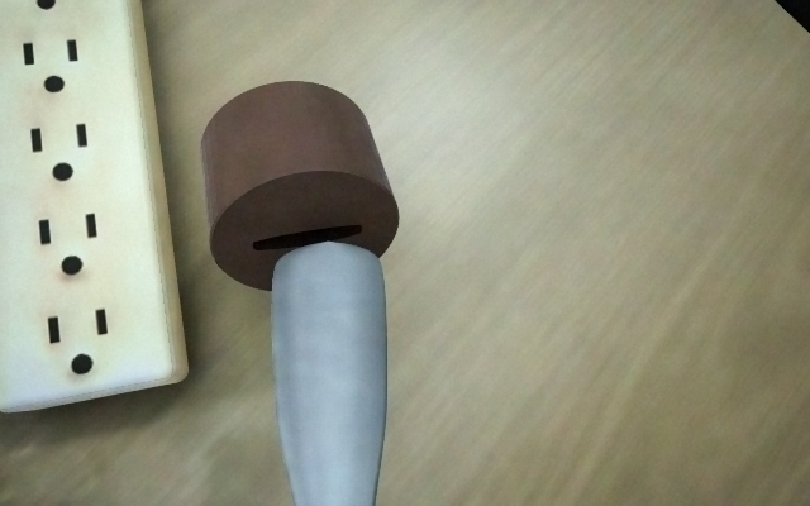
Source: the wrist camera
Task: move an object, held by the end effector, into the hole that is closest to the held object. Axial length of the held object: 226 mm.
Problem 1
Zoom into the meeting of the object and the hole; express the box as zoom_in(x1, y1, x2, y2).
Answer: zoom_in(100, 76, 530, 506)
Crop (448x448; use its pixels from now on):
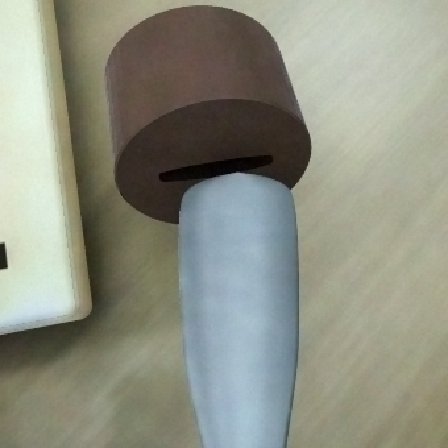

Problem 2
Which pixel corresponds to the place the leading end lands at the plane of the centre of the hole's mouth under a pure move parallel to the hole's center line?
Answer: (228, 137)

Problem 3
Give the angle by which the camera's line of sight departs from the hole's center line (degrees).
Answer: 51

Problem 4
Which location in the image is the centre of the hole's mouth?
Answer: (217, 169)

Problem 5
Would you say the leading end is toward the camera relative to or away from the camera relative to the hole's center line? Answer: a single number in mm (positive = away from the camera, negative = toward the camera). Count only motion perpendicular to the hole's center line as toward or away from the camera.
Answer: -10

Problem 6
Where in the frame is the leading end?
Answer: (238, 174)

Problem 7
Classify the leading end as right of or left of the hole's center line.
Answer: right

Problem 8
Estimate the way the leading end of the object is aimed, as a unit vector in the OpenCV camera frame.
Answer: [-0.09, -0.79, 0.61]

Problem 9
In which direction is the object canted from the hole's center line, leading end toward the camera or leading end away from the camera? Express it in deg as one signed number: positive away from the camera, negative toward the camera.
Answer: 2

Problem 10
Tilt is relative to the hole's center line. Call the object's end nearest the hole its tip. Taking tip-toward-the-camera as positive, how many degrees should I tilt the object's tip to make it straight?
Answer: 2 degrees

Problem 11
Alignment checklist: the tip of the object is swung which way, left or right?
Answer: right

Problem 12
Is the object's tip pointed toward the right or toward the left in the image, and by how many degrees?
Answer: Toward the right, 10°

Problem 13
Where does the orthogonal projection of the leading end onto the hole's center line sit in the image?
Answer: (225, 206)

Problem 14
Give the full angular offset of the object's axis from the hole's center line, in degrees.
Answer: 10
